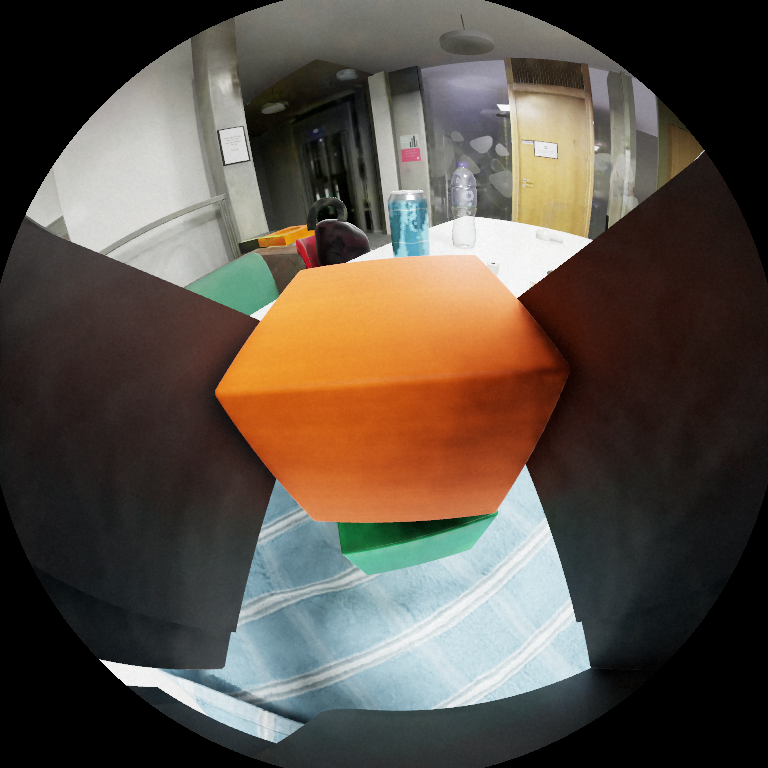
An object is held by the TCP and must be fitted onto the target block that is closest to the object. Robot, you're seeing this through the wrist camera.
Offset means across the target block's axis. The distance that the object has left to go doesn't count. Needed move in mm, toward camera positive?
2.1 mm
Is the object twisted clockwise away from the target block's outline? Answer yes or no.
Yes
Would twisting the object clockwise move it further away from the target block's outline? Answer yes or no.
Yes
